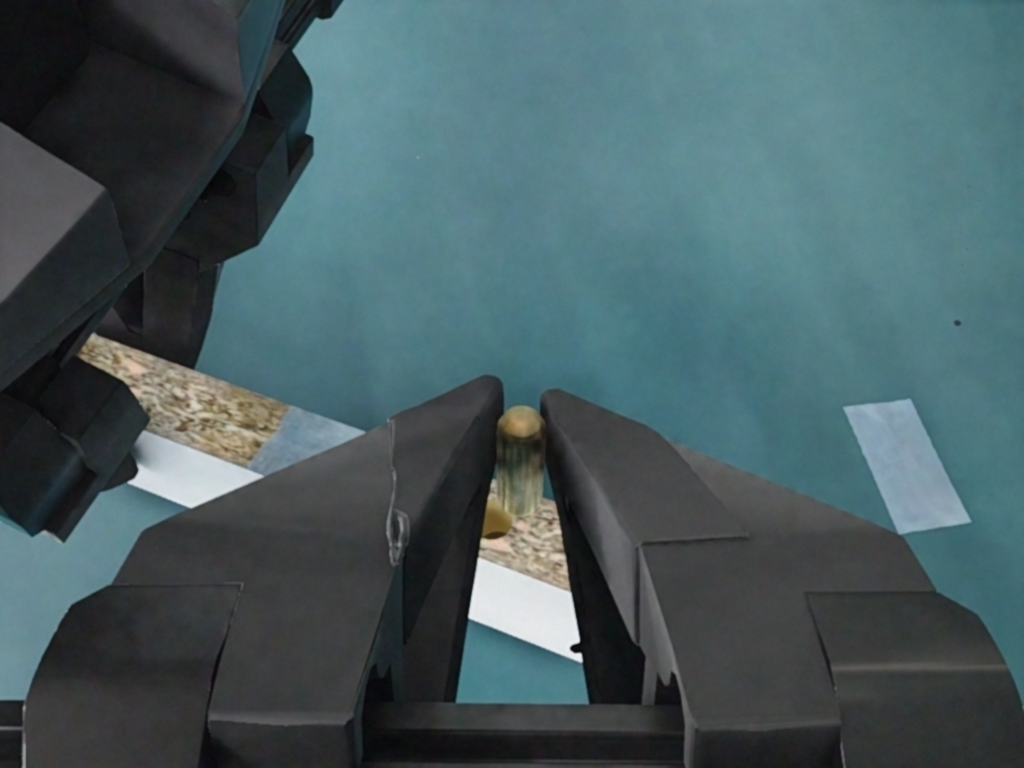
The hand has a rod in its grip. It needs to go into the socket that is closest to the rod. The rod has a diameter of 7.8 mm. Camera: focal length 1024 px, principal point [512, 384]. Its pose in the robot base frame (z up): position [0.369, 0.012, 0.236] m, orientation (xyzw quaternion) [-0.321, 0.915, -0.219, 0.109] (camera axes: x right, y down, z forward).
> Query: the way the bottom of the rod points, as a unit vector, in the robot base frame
[-0.04, 0.16, -0.99]

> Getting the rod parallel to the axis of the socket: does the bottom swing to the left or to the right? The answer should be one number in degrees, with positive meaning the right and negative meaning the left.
5

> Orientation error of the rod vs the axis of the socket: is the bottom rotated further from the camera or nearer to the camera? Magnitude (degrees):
8 deg nearer

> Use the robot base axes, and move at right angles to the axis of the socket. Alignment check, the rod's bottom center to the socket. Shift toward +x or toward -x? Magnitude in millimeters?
6 mm +x

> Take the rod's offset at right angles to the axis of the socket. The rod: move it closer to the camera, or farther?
Farther
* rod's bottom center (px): [519, 502]
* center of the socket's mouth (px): [491, 520]
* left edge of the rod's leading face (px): [498, 504]
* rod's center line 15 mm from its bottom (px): [520, 454]
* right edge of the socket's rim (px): [512, 516]
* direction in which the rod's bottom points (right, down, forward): [-0.01, 0.60, 0.80]
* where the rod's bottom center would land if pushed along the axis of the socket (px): [523, 533]
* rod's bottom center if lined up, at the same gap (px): [484, 487]
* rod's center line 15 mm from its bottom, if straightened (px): [514, 467]
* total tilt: 10 deg
